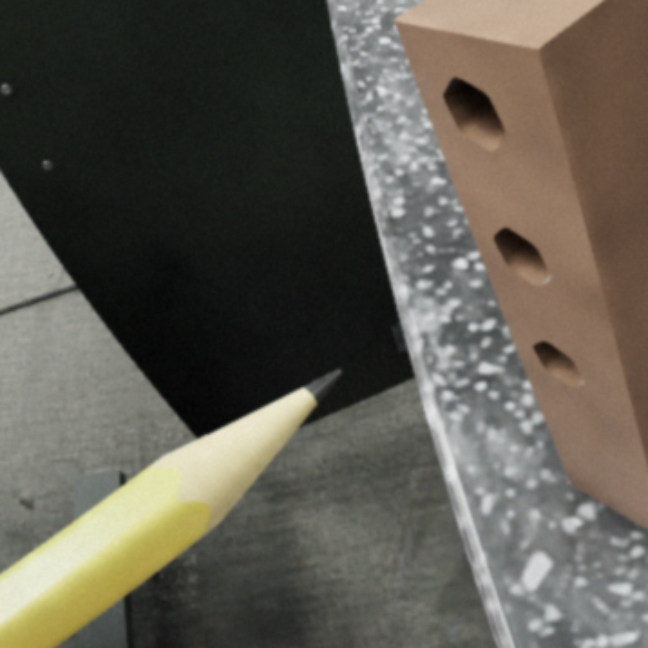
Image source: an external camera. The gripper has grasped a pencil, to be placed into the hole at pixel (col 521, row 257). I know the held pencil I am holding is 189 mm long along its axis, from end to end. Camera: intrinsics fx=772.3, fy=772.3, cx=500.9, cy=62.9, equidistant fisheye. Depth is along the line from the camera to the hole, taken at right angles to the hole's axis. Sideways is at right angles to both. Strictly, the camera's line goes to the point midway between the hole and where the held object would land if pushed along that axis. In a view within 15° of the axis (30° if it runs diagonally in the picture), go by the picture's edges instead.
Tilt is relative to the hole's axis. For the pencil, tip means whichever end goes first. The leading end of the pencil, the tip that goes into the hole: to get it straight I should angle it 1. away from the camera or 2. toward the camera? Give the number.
2
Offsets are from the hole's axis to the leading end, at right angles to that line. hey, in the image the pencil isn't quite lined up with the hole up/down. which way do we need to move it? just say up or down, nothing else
down
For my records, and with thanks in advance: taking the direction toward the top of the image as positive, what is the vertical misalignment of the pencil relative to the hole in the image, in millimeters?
+3 mm
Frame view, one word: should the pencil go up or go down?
down
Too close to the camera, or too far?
Too close.
